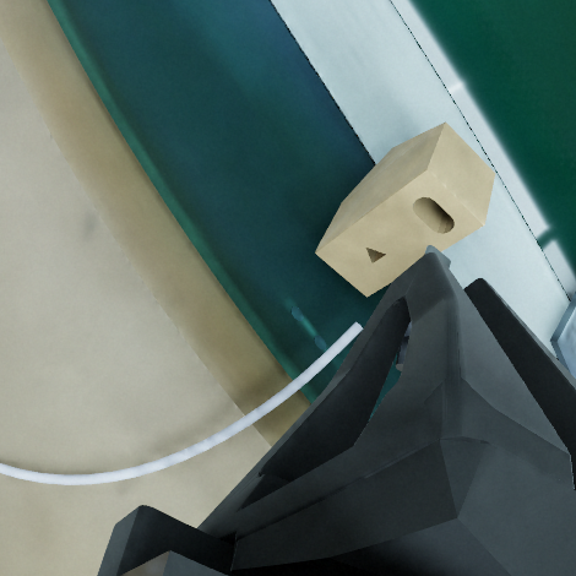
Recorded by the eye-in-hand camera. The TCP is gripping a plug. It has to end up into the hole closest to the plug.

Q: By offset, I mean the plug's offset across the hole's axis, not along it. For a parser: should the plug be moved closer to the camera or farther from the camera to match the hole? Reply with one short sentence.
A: It should be moved closer to the camera.
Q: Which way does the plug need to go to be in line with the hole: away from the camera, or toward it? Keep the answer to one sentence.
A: It needs to go toward the camera.
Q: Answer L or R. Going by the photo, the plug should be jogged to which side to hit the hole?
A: L
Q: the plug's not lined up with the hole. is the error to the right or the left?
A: to the right
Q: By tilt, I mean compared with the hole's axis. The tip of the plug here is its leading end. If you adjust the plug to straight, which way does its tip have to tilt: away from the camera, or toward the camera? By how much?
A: Away from the camera, 8.5 degrees
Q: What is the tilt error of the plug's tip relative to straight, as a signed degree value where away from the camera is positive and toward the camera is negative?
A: -8.5°
